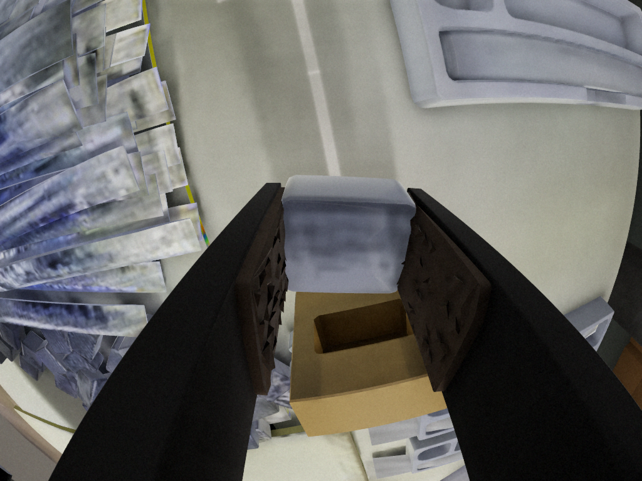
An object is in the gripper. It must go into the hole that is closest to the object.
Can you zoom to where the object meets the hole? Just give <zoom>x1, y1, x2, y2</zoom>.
<zoom>220, 130, 500, 410</zoom>
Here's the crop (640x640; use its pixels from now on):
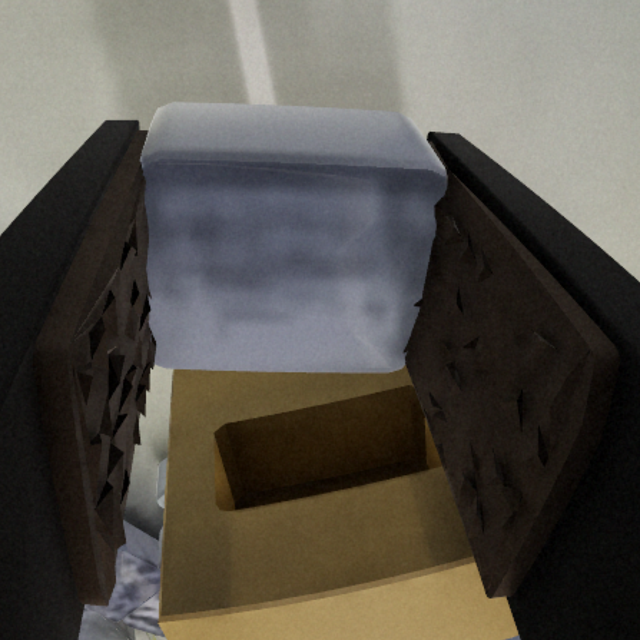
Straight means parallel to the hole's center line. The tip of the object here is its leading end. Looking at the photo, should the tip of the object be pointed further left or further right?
It should be pointed further right.
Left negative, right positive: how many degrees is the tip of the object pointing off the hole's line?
-13.3°
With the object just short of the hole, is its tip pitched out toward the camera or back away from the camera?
Back away from the camera
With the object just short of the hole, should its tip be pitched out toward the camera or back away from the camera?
Out toward the camera
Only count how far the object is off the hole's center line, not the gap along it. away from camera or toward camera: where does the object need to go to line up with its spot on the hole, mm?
away from camera, 1.6 mm
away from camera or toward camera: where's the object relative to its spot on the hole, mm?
toward camera, 1.6 mm
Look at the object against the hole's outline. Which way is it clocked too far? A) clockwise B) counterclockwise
A
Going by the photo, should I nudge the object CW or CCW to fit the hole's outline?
Nudge it 3.5° CCW.
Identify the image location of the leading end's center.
(275, 331)
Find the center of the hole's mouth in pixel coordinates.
(327, 444)
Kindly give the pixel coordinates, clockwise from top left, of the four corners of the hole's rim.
(213, 425), (419, 382), (458, 462), (215, 513)
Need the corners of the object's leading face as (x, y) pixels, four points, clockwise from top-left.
(161, 289), (381, 295), (405, 378), (147, 373)
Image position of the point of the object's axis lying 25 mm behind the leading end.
(290, 149)
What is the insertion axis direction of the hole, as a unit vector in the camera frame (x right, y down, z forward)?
[0.20, 0.89, 0.40]
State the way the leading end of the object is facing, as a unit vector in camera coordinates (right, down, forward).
[-0.03, 0.85, 0.53]
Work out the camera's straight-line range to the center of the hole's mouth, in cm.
9.8 cm
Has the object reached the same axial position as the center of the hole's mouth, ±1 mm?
no
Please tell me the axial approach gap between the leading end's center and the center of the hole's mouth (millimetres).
22.0 mm
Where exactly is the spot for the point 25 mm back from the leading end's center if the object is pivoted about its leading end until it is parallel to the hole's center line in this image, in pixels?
(235, 143)
